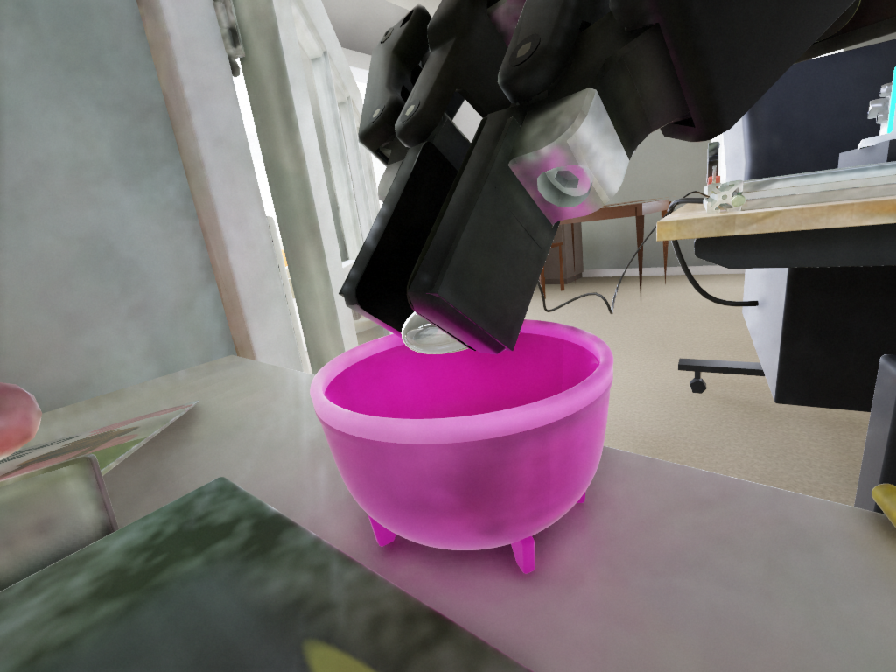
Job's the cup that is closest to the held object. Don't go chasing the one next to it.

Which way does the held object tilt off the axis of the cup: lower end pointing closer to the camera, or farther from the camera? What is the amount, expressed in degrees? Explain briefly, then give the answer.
Lower end at (452, 340)
10 mm back along its center line: (443, 292)
If it were straight, that would be at (446, 292)
The difference has a component of 0.3 px closer to the camera
At about 0.8 px/mm, that's 0.3 / 0.8 = 0.4 mm
Its top leans asin(0.4 / 10) = 2° that way, so its lower end points farther from the camera
Answer: farther, 2°
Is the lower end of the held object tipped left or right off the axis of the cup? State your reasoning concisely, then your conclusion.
Lower end at (452, 340)
10 mm back along its center line: (443, 292)
If it were straight, that would be at (446, 292)
The difference has a component of 2.9 px left
At about 5.13 px/mm, that's 2.9 / 5.13 = 0.6 mm
Its top leans asin(0.6 / 10) = 3° that way, so its lower end points right
Answer: right
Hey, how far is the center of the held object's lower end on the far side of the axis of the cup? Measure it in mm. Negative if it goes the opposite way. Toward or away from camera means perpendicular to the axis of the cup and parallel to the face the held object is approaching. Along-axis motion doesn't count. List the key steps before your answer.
Lower end at (452, 340), cup at (458, 355)
Gap along the axis ≈ 3.3 mm
Pushed straight in, it lands at (454, 356)
Its miss has a component of 0.2 px closer to the camera
Scale that way ≈ 1.51 px/mm
Offset = 0.2 / 1.51 = 0.1 mm
Answer: -0.1
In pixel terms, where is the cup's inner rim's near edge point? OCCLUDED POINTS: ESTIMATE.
(466, 415)
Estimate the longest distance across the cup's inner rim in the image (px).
281 px
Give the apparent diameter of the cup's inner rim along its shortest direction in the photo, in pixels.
90 px
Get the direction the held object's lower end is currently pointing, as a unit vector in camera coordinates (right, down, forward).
[0.19, 0.94, 0.29]
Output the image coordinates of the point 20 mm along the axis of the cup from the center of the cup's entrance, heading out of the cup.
(445, 257)
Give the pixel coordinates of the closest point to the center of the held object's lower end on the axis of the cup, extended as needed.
(456, 340)
